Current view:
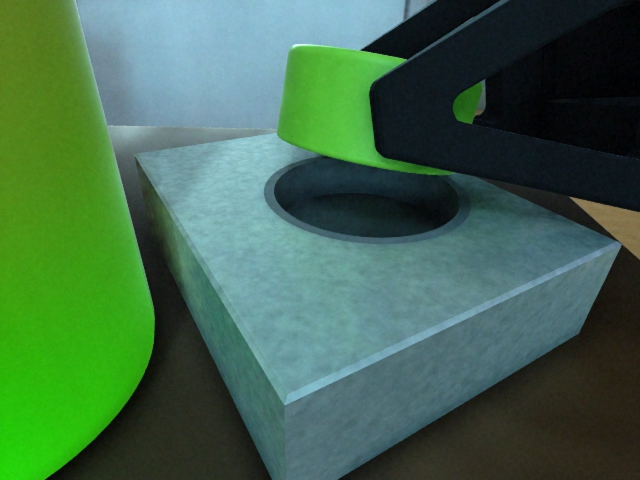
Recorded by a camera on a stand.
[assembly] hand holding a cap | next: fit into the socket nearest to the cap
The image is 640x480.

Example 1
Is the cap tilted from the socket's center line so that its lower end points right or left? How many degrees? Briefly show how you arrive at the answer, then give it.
Lower end at (365, 151)
20 mm back along its center line: (383, 72)
If it were straight, that would be at (373, 72)
The difference has a component of 10.4 px right
At about 4.09 px/mm, that's 10.4 / 4.09 = 2.5 mm
Its tail end leans asin(2.5 / 20) = 7° that way, so its lower end points left
Final answer: 7 degrees left
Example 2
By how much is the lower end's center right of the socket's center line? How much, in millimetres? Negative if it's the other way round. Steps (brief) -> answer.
Lower end at (365, 151), socket at (365, 189)
Gap along the axis ≈ 9.2 mm
Pushed straight in, it lands at (363, 183)
Its miss has a component of 3.2 px left
Scale that way ≈ 3.66 px/mm
Offset = 3.2 / 3.66 = 0.9 mm
Final answer: -0.9
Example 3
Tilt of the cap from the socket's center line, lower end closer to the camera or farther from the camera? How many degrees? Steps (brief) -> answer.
If it were straight, the cap would be seen about 70° from end-on
It's seen about 83° from end-on
Its tail end leans 83 - 70 = 13° farther from the camera, so its lower end points closer to the camera
Final answer: 13 degrees closer
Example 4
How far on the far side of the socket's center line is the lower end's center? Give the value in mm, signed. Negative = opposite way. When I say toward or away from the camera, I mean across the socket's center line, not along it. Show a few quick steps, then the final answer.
Lower end at (365, 151), socket at (365, 189)
Gap along the axis ≈ 9.2 mm
Pushed straight in, it lands at (363, 183)
Its miss has a component of 6.1 px farther from the camera
Scale that way ≈ 1.51 px/mm
Offset = 6.1 / 1.51 = 4.0 mm
Final answer: 4.0
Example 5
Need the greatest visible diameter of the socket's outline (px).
186
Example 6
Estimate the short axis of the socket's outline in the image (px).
79
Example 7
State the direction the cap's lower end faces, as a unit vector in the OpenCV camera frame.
[-0.18, 0.92, 0.34]
